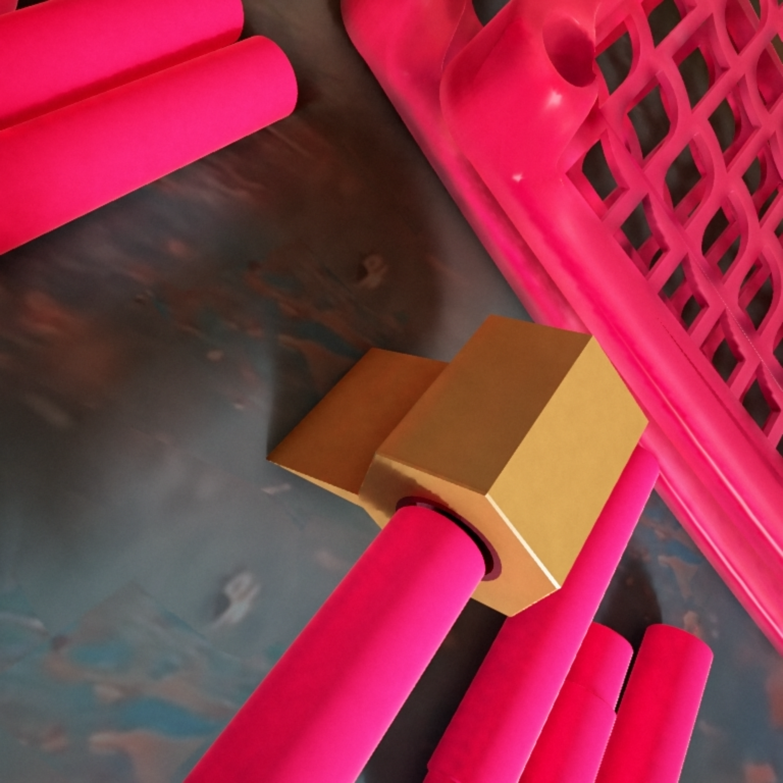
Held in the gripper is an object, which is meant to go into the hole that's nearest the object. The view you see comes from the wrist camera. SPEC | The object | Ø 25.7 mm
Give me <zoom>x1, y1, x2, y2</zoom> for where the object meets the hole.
<zoom>140, 343, 580, 783</zoom>
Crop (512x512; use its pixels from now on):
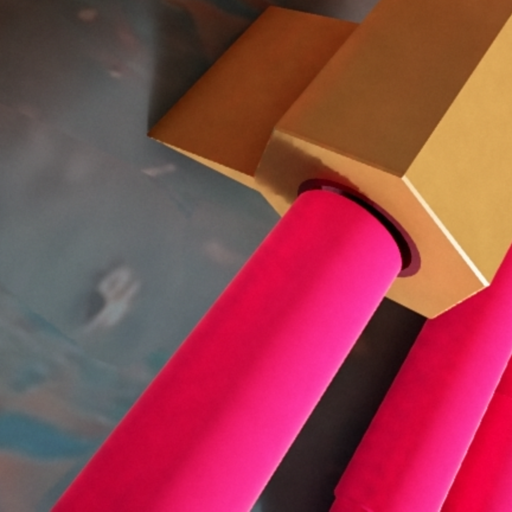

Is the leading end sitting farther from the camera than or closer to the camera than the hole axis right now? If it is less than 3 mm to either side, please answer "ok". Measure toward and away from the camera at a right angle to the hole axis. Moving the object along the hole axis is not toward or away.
Closer

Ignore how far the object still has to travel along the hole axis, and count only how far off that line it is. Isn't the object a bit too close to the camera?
Yes

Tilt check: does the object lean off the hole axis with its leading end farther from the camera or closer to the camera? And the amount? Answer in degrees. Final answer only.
4.3° farther

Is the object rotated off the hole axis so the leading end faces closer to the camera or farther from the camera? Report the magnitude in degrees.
4.3° farther
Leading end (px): (347, 234)
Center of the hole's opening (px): (356, 229)
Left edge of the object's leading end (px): (298, 197)
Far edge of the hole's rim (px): (343, 249)
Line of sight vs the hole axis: 65.5°
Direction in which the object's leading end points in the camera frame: [0.56, -0.59, 0.58]
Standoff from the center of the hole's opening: 4.5 mm
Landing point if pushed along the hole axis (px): (358, 218)
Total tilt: 4.3°
